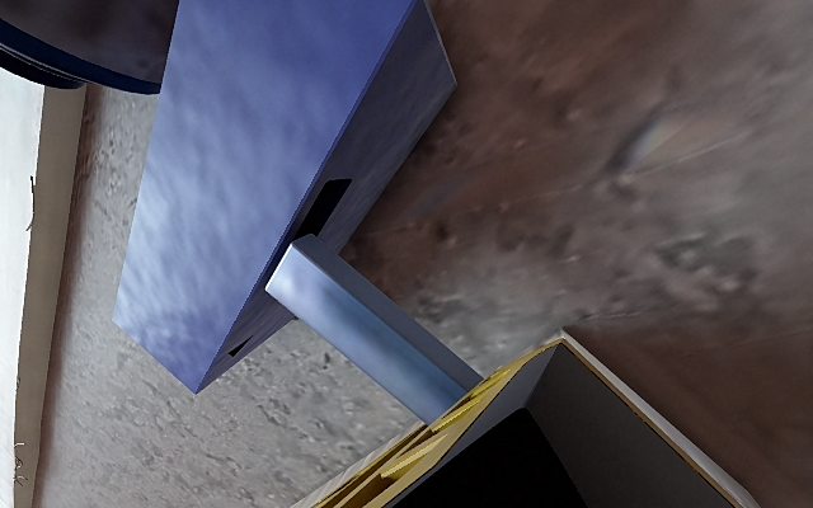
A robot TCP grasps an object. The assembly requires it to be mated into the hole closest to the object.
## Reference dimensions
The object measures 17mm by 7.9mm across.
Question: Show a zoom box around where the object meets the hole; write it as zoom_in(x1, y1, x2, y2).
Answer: zoom_in(140, 170, 460, 490)
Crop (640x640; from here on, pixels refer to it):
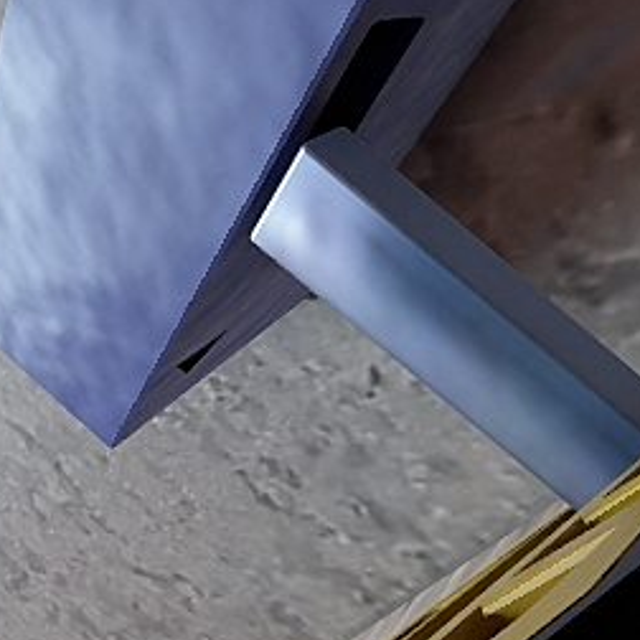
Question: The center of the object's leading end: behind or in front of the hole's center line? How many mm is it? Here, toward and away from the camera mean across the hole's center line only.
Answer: Behind, 3.2 mm
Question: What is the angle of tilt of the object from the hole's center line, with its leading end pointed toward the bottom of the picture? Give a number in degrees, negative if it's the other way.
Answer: 1
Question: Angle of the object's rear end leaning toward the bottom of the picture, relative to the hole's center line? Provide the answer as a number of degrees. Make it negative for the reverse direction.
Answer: -1
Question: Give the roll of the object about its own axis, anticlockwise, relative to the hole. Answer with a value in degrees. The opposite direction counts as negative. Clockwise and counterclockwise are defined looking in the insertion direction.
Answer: 1
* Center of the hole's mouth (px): (361, 88)
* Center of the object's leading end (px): (294, 180)
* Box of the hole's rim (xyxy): [291, 16, 428, 162]
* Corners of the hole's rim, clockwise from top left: (374, 20), (428, 16), (351, 137), (291, 162)
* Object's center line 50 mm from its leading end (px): (608, 444)
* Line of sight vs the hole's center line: 70°
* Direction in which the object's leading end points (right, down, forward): [-0.76, -0.65, -0.02]
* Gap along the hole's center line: 1.2 mm
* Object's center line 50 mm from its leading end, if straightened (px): (607, 456)
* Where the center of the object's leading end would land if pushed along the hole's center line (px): (287, 174)
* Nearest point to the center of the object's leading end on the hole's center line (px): (368, 94)
